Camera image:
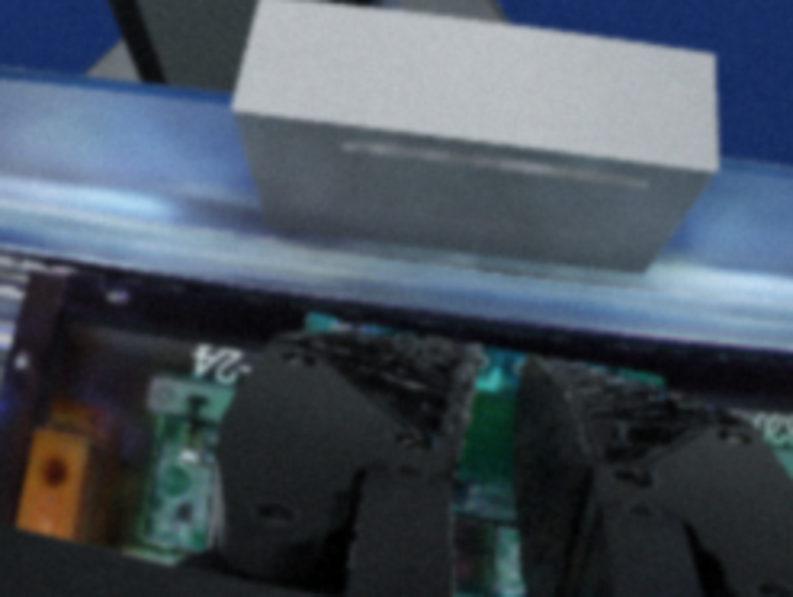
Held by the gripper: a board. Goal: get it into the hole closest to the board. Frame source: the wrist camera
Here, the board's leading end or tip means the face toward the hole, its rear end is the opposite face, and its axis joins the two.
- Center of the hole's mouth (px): [497, 163]
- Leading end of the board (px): [486, 346]
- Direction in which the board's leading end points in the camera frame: [0.17, -0.88, 0.45]
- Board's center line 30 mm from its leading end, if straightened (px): [469, 509]
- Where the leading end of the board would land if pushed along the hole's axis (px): [508, 130]
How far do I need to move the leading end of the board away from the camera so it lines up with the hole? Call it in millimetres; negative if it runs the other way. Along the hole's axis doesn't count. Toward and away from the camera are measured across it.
14.6
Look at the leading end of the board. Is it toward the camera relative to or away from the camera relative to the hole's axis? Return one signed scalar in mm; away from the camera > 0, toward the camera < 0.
-14.6
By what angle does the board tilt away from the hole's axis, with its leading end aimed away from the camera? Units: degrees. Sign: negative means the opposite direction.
1
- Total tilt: 4°
